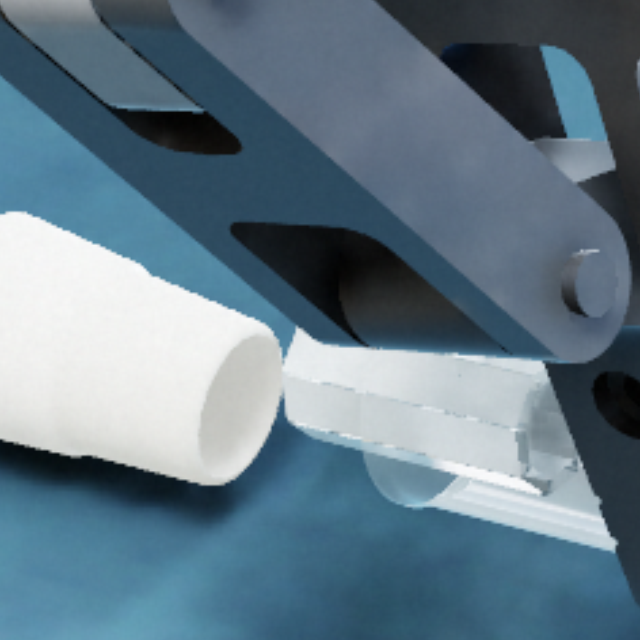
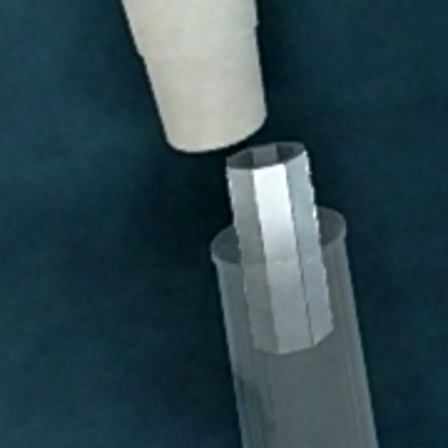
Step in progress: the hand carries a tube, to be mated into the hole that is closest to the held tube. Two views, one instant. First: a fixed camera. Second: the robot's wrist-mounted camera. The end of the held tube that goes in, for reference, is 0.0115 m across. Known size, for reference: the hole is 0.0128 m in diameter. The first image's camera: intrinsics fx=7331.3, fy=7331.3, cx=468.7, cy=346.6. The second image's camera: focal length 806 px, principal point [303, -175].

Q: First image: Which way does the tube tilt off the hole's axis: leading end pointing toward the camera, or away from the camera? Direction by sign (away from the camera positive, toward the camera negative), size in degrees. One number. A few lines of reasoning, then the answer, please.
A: Leading end at [323, 368]
20 mm back along its center line: [514, 413]
If it were straight, that would be at [522, 435]
The difference has a component of 12.8 px toward the camera
At about 5.23 px/mm, that's 12.8 / 5.23 = 2.4 mm
Its back end leans asin(2.4 / 20) = 7° that way, so its leading end points away from the camera
=> 7
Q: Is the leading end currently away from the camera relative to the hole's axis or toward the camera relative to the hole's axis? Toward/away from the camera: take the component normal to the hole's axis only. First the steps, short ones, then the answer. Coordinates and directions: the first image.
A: The first image: leading end at [323, 368], hole at [240, 406]
The second image: leading end at [265, 155], hole at [218, 129]
Let g be the gap along the axis, d the offset away from the first image's camera, and s the offset downward in the first image
s ≈ -5.4 mm
In the first image it looks 5.7 mm out along the axis: 0.88 g + 0.47 d = 5.7
In the second image it looks 5.9 mm across the axis (right is positive): 0.83 d - 0.56 s = 5.9
Solving: g = 4.6 mm, d = 3.5 mm
=> Away
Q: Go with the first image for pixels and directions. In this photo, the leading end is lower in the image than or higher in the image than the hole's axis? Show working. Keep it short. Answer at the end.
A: Leading end at [323, 368], hole at [240, 406]
Gap along the axis ≈ 4.6 mm
Pushed straight in, it lands at [278, 352]
Its miss has a component of 63.1 px up in the image
Scale that way ≈ 11.68 px/mm
Offset = 63.1 / 11.68 = 5.4 mm
=> Higher
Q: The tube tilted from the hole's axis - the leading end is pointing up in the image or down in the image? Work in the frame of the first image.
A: Down
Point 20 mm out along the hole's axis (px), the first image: [438, 474]
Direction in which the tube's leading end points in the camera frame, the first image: [-0.81, -0.19, 0.55]
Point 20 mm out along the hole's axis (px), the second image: [245, 259]
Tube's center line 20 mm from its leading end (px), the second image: [287, 297]
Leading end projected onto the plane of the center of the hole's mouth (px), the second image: [259, 124]
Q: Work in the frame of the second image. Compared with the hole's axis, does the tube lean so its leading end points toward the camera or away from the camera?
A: Away
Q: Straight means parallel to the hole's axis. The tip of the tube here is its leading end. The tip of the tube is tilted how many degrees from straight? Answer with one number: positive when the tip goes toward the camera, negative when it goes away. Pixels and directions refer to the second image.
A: -8°
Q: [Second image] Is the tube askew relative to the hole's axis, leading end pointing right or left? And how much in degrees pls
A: Right, 3°
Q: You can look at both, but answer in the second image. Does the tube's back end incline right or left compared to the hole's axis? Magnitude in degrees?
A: Left, 3°
